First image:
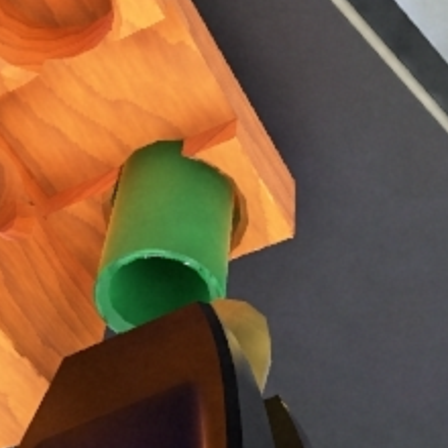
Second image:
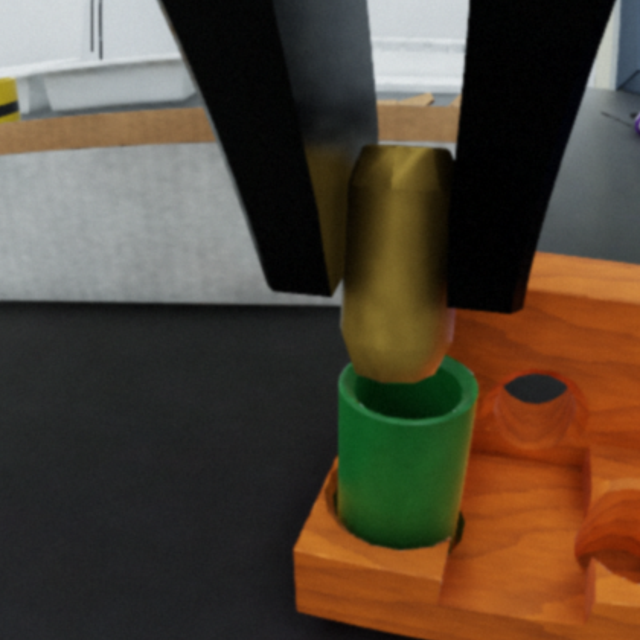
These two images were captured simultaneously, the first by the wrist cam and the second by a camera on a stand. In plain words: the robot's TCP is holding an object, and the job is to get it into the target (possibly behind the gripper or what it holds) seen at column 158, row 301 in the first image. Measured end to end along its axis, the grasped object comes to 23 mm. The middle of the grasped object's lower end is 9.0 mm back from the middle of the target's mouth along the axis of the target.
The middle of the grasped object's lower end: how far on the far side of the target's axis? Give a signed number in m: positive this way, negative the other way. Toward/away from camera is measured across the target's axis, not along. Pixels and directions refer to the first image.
-0.0069

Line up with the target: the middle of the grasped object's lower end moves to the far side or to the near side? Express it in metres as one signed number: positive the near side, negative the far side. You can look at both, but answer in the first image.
-0.0069

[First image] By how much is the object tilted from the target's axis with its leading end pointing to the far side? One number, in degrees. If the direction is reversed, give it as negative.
-8

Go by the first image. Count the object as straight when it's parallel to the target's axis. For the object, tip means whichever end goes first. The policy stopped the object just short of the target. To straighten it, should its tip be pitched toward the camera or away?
Its tip should be pitched away from the camera.

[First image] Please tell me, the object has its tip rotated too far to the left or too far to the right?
Too far to the right.

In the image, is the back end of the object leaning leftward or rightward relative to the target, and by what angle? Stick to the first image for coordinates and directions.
Leftward, 10°

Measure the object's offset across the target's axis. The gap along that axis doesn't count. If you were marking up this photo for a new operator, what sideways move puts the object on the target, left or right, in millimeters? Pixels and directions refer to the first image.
Left, 10.2 mm

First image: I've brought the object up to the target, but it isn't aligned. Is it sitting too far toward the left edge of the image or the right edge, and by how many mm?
The right edge, 10.2 mm
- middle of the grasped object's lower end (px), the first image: (234, 319)
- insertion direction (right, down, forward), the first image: [0.05, -0.66, 0.75]
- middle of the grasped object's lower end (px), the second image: (392, 370)
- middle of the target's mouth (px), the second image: (409, 381)
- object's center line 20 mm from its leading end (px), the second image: (404, 176)
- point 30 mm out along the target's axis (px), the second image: (421, 146)
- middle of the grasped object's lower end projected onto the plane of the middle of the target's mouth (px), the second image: (388, 438)
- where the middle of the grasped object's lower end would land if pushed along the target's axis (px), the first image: (238, 273)

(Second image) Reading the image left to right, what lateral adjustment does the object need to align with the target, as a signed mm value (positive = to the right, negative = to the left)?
+2.0 mm

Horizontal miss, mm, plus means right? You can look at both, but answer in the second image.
-2.0 mm
